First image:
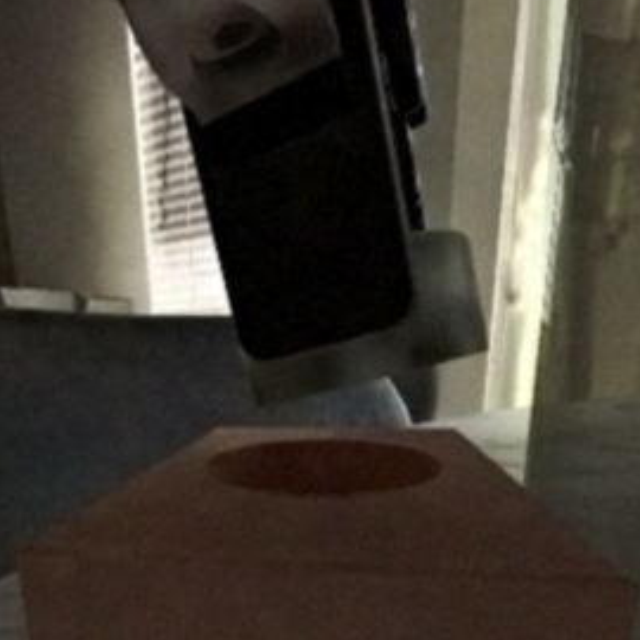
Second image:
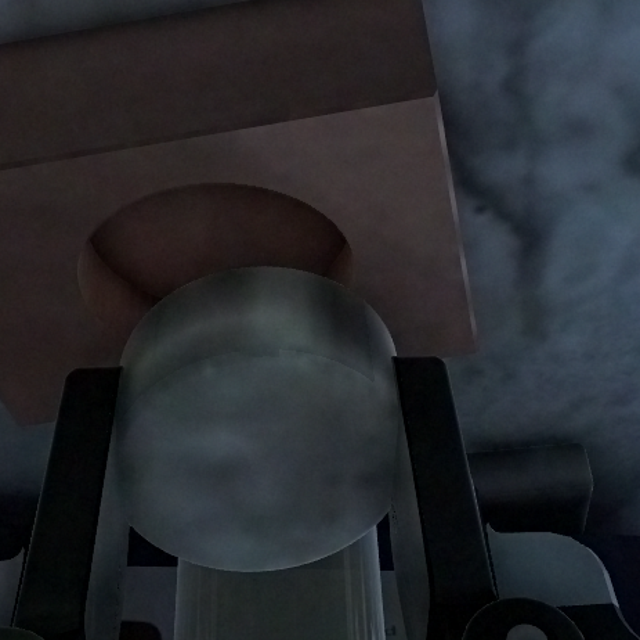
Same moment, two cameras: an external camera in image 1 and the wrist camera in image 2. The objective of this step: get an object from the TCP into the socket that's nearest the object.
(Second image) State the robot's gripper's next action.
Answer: Swing the object's back end 14 degrees away from the viewer, pivoting on its leading end. Shift the object 6 mm to the left and 6 mm toward the viewer. Then push it straight in.
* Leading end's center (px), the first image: [365, 381]
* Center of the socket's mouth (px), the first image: [320, 461]
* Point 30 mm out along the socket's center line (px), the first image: [320, 261]
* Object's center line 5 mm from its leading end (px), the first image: [358, 350]
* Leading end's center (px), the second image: [260, 378]
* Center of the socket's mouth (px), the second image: [218, 278]
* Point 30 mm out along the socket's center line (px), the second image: [213, 477]
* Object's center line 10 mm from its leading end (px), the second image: [261, 432]
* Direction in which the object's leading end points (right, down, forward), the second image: [-0.12, -0.49, 0.87]
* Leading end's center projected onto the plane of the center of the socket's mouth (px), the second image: [259, 304]
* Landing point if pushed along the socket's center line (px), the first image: [363, 456]

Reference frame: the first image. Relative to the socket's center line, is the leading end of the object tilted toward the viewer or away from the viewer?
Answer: Toward

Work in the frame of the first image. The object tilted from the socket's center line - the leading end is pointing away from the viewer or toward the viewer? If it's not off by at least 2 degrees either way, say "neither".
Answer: Toward
